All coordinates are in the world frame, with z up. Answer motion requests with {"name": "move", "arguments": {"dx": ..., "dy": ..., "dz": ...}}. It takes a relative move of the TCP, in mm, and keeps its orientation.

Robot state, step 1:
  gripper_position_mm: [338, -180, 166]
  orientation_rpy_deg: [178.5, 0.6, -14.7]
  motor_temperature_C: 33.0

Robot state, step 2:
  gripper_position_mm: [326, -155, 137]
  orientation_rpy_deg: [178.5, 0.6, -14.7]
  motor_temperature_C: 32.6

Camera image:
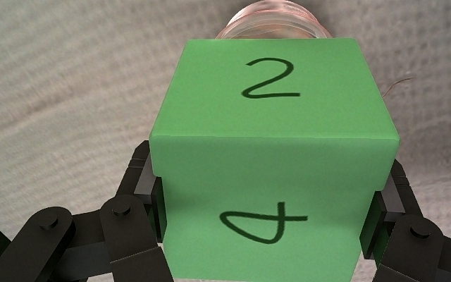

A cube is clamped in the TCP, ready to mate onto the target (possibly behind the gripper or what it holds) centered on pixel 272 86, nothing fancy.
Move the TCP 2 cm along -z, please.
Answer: {"name": "move", "arguments": {"dx": 0, "dy": 0, "dz": -20}}
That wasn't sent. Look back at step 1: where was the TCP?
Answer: [338, -180, 166]
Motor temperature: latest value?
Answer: 32.6 C
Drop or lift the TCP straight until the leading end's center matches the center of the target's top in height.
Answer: {"name": "move", "arguments": {"dx": 0, "dy": 0, "dz": -46}}
